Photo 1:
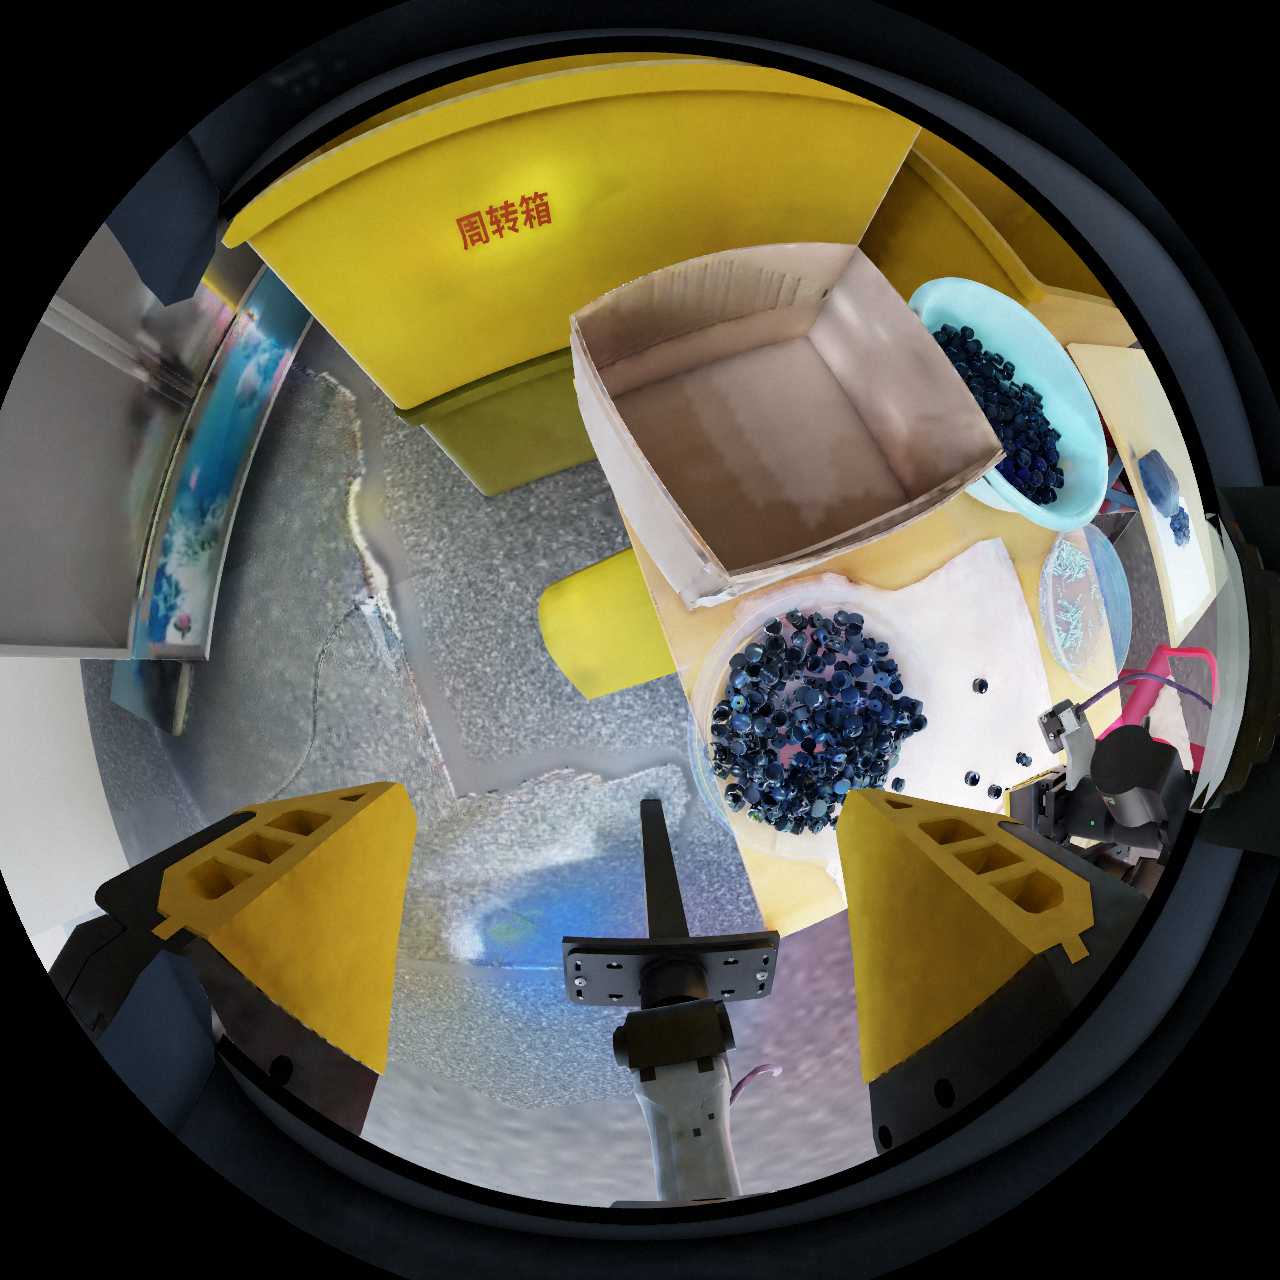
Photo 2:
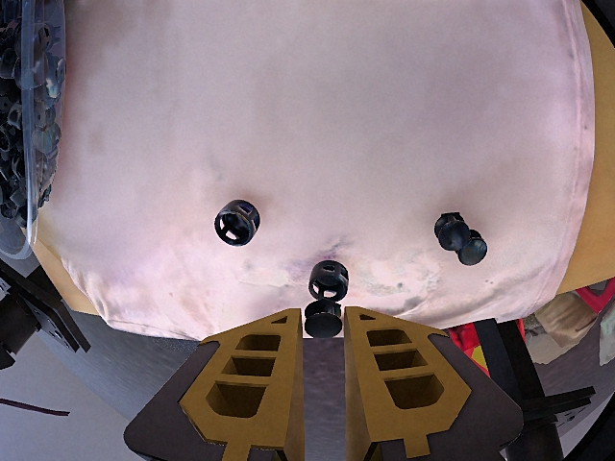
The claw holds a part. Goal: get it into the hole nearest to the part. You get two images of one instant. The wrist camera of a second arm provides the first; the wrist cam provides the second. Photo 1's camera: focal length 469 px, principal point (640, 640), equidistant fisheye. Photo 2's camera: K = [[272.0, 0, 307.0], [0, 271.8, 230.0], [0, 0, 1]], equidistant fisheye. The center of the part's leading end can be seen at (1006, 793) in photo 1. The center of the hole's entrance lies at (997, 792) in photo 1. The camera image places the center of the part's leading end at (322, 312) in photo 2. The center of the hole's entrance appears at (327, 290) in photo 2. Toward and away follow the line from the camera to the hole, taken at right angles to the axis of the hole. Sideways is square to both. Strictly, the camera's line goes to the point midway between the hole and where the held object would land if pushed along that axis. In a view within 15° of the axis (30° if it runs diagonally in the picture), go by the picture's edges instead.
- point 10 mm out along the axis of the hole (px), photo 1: (1003, 795)
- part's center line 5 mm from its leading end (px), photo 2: (323, 322)
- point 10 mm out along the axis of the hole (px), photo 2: (325, 307)
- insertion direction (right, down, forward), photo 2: [0.15, -0.51, 0.85]
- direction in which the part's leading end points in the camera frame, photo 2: [0.02, -0.50, 0.86]
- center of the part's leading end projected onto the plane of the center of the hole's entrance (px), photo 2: (327, 284)
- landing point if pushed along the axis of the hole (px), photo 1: (997, 790)

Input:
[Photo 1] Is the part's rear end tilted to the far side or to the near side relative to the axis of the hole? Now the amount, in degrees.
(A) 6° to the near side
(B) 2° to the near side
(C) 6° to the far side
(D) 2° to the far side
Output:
C

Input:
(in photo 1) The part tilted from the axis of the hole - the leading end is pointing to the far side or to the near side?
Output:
near side

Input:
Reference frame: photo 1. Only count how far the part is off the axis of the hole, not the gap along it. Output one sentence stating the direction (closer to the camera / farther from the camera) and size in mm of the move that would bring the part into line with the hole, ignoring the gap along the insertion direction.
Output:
Move it 1.9 mm farther from the camera.

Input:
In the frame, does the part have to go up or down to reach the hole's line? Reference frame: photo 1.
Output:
It has to go down in the frame.

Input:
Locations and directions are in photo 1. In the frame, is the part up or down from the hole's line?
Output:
It's up from the line in the frame.

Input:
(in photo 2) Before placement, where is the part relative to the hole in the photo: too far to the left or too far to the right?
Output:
It's too far to the left.
